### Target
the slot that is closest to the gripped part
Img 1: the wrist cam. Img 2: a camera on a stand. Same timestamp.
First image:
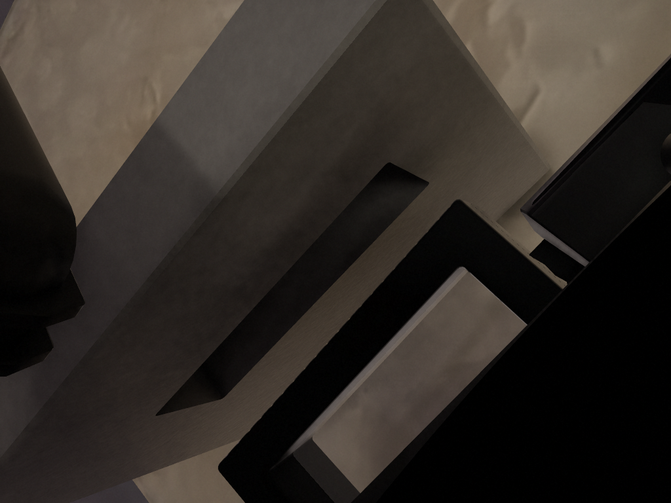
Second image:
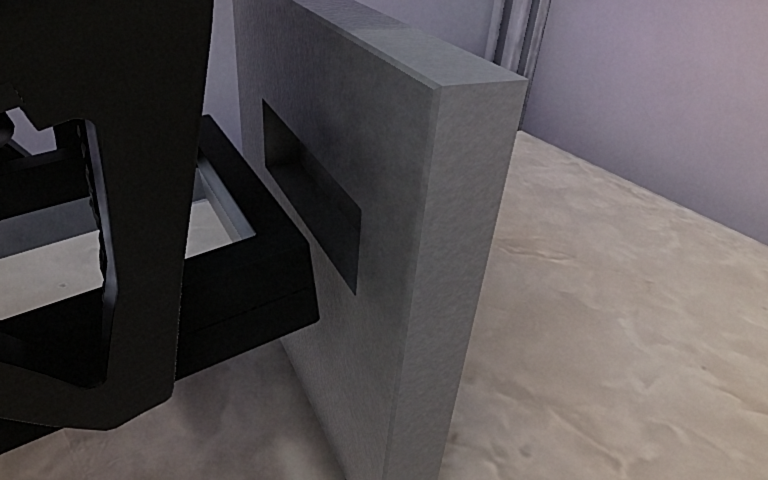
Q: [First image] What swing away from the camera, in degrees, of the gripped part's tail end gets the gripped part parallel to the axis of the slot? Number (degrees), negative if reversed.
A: -6
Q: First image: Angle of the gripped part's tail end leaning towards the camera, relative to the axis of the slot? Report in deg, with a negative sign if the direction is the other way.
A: -6
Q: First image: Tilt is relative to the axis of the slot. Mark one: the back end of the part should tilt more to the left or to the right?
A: left
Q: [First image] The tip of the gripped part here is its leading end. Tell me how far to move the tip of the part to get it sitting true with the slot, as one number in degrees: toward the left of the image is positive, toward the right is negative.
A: -6°
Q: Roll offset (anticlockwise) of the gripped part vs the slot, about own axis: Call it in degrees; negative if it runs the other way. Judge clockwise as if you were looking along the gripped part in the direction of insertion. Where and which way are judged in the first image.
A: -1
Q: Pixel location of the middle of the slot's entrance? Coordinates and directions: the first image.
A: [291, 300]
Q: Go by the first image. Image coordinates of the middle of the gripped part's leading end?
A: [345, 334]
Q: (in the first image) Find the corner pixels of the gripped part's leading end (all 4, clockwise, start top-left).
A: [457, 196], [475, 203], [266, 433], [214, 468]
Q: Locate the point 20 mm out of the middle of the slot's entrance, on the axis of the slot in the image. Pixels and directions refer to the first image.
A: [350, 377]
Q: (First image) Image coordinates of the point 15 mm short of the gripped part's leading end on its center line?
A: [400, 390]
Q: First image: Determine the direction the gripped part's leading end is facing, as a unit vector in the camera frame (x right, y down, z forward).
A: [-0.69, -0.68, 0.25]
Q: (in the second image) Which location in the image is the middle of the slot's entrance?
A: [302, 183]
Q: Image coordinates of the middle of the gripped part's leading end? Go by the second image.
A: [258, 202]
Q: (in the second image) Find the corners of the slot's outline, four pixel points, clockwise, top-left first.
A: [262, 97], [361, 209], [355, 297], [264, 166]
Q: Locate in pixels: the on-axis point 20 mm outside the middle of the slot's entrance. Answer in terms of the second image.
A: [224, 194]
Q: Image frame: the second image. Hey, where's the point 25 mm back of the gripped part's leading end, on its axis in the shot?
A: [153, 235]
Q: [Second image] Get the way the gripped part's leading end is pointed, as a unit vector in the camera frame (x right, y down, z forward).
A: [0.87, -0.32, 0.38]
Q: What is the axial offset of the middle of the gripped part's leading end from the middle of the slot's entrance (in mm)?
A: 12.9
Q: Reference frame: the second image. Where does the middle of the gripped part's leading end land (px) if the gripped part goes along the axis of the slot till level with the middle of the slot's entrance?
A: [307, 195]
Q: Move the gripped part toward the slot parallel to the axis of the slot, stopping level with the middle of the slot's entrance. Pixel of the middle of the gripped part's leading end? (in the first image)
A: [307, 286]
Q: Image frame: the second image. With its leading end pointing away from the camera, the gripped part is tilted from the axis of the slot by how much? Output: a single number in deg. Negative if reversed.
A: -1
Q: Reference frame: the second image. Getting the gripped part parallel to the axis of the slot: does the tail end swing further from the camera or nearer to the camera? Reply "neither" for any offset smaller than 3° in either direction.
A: neither
